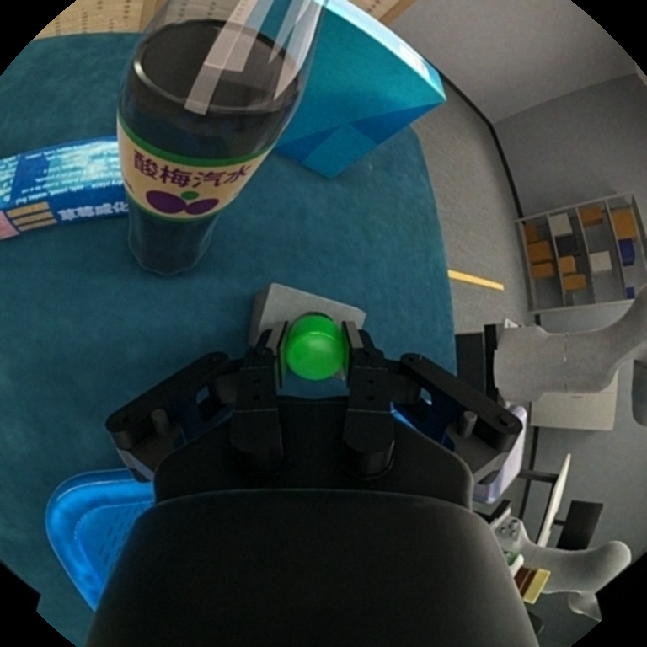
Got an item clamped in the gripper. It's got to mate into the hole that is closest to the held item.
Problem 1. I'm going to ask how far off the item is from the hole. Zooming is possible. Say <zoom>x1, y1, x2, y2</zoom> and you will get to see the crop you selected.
<zoom>270, 260, 380, 370</zoom>
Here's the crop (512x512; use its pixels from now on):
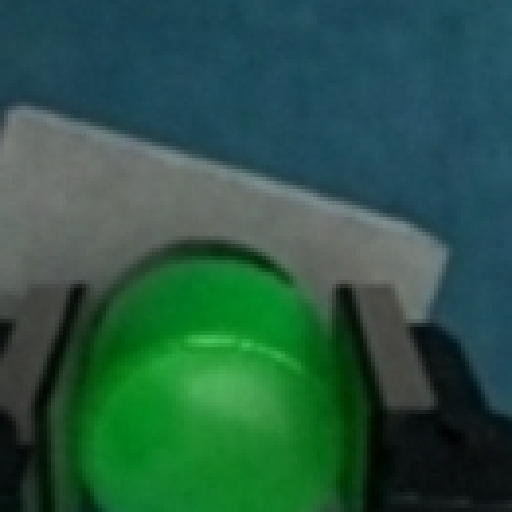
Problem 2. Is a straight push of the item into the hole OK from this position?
No. Swing the item's back end 4° to the right and 15° toward the top of the picture, pivoting on its leading end. Shift the item 1.6 mm toward the bottom of the picture. Then slide it straight in.
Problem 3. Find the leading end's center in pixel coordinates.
[212, 372]
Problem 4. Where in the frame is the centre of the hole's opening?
[202, 354]
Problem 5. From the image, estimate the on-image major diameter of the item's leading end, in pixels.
245 px
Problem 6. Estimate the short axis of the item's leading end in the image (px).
215 px
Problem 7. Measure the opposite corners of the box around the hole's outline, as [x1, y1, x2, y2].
[86, 238, 317, 465]
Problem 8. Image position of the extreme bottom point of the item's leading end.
[214, 476]
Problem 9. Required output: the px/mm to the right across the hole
7.2
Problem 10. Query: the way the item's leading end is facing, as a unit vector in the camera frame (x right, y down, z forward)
[-0.01, -0.43, 0.90]
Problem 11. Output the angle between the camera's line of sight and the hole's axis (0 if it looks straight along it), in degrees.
13°
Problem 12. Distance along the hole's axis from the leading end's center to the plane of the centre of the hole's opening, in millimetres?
Can't tell exactly from nearly end-on: about 13 to 32 mm. A look from the side would help.
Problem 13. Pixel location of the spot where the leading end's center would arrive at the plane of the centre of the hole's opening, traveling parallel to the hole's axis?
[205, 342]
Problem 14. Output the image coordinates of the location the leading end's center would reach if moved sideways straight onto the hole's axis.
[209, 385]
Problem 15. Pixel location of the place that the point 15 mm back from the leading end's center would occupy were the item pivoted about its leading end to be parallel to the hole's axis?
[220, 403]
